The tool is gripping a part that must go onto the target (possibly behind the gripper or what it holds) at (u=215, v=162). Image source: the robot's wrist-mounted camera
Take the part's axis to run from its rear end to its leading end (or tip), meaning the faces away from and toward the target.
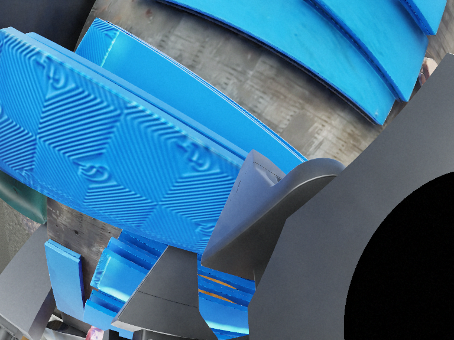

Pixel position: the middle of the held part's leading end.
(223, 200)
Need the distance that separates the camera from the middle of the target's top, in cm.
16.0 cm
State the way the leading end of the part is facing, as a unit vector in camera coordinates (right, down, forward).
[-0.08, -0.61, 0.79]
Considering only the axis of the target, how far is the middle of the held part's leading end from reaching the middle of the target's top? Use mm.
32 mm
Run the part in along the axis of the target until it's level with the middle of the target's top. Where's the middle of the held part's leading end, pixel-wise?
(223, 177)
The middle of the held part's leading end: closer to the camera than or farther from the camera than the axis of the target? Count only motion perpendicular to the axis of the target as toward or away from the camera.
Farther
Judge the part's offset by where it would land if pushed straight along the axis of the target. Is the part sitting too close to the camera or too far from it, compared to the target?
Too far
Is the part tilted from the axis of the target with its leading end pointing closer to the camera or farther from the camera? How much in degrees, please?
Closer, 13°
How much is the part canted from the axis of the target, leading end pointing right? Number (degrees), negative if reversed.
-3
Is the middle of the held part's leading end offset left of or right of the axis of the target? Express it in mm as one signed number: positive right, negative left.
6
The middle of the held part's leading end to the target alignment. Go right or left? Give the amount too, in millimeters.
Left, 6 mm
